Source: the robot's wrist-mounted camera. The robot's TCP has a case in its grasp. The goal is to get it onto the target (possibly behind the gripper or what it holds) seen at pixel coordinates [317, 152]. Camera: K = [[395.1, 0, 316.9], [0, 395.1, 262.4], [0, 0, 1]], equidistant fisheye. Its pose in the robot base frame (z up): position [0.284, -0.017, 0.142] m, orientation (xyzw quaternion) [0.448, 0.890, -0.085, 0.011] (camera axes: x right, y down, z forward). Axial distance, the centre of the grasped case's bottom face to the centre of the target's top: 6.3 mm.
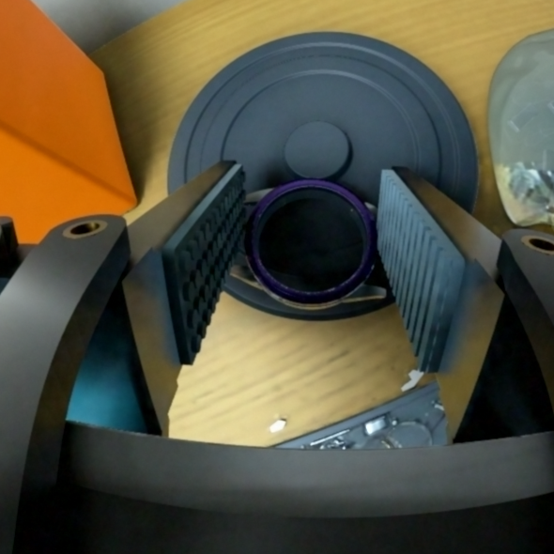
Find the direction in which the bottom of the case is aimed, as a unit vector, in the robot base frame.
[0.18, -0.02, -0.98]
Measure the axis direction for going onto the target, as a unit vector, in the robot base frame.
[0.00, 0.00, -1.00]
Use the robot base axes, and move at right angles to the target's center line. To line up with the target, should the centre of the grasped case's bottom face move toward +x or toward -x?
-x
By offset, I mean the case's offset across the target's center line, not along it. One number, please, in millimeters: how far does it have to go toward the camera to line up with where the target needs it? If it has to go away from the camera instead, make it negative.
-32 mm
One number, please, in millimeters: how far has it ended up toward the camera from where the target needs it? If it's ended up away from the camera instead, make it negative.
+32 mm
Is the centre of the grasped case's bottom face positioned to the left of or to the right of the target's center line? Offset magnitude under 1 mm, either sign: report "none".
Left
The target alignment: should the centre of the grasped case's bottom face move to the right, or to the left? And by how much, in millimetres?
Right, 12 mm
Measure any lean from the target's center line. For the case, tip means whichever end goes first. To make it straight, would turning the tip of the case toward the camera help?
No
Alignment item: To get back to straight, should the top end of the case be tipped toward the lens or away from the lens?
The top end should be tipped 5° toward the lens.
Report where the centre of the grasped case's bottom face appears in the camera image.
(311, 246)
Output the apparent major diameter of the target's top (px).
313 px
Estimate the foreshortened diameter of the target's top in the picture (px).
286 px
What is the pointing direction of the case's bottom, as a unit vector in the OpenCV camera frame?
[-0.03, 0.27, 0.96]
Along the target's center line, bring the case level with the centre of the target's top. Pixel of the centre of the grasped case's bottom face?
(313, 250)
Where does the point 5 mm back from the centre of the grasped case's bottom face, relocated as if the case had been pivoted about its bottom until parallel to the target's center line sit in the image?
(309, 243)
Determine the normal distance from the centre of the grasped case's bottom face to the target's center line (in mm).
34 mm
